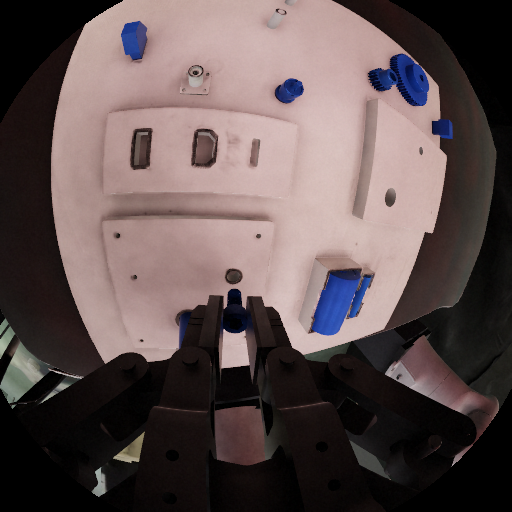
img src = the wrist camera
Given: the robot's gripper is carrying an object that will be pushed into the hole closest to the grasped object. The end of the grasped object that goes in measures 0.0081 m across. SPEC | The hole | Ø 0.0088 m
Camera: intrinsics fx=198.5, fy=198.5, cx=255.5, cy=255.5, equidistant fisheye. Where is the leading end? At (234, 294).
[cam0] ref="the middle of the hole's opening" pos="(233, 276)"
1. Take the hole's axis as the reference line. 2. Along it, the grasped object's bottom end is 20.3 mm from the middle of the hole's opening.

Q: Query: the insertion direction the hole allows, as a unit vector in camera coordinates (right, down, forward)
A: [-0.27, -0.40, 0.88]
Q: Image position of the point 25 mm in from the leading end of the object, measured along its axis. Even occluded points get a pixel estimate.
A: (234, 320)
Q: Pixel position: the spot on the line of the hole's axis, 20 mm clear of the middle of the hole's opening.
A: (239, 293)
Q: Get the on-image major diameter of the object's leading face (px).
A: 14 px
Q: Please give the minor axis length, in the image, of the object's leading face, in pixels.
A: 12 px
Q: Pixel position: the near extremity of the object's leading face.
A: (232, 288)
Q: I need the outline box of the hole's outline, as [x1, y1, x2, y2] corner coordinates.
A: [227, 270, 239, 282]
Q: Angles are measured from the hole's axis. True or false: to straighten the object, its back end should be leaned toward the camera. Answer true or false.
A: false
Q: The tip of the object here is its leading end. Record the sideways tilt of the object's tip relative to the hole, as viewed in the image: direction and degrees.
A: Right, 8°
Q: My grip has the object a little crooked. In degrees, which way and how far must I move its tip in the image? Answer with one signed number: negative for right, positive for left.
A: 8°
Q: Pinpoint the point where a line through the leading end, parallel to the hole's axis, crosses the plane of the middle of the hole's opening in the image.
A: (229, 277)
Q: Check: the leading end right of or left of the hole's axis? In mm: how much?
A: left, 3.0 mm
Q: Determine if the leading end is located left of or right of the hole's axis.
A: left
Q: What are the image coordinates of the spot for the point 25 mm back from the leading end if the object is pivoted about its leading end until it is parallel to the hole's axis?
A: (243, 322)
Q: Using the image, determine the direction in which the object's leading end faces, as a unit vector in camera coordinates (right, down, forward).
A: [-0.11, -0.34, 0.93]
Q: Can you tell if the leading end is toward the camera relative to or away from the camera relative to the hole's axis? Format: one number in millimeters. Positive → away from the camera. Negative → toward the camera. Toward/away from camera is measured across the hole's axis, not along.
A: -0.7
